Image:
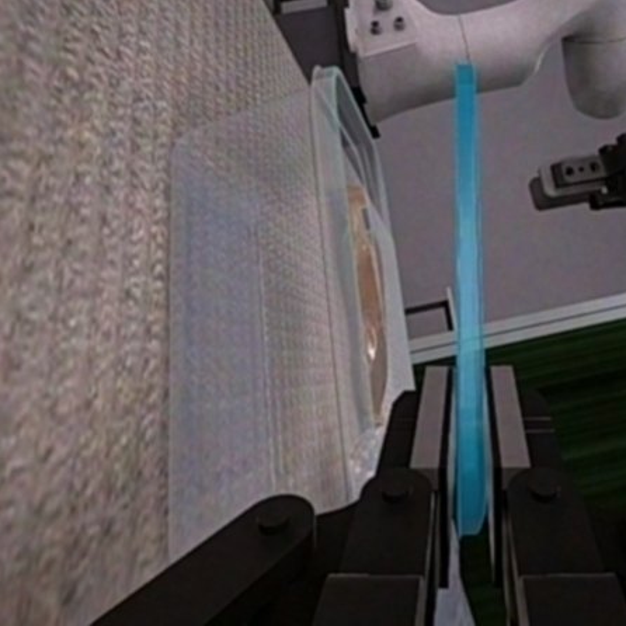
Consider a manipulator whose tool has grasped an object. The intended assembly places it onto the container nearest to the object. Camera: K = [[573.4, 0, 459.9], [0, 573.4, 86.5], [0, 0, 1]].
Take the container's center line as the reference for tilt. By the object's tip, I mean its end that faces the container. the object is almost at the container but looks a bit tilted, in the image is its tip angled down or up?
its tip is angled up.

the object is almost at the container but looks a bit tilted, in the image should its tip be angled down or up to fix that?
its tip should be angled down.

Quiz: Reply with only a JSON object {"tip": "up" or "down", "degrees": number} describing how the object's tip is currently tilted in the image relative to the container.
{"tip": "up", "degrees": 11}

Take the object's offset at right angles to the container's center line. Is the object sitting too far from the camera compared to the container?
Yes

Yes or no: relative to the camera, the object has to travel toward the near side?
Yes
